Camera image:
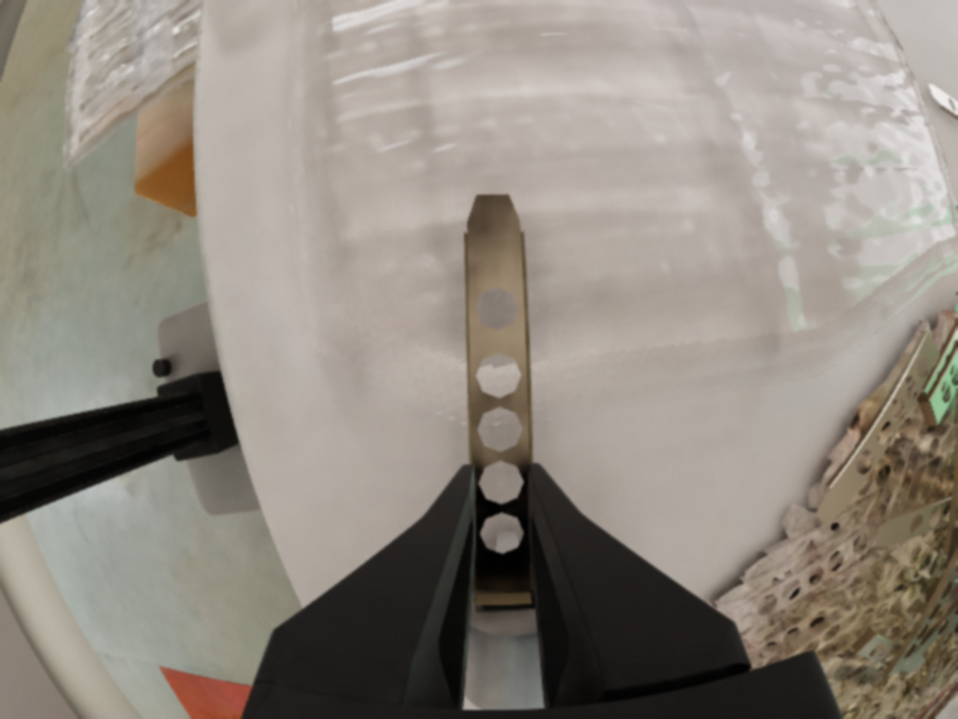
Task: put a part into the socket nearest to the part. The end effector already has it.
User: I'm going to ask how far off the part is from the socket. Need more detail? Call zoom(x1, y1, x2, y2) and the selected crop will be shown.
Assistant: zoom(380, 360, 670, 650)
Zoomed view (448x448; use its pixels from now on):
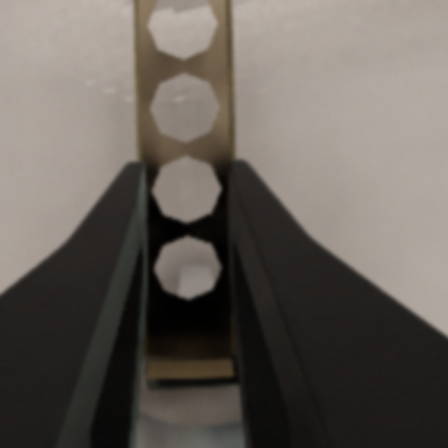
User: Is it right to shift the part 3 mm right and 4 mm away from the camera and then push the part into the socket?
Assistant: No. Swing the part's rear end 7° towards the camera, pivoting on its leading end. Then make that move, and slide it straight in.
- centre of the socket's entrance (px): (205, 368)
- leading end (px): (189, 368)
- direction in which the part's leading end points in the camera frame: [0.03, 1.00, -0.07]
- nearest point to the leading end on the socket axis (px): (204, 355)
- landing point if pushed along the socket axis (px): (190, 381)
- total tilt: 7°
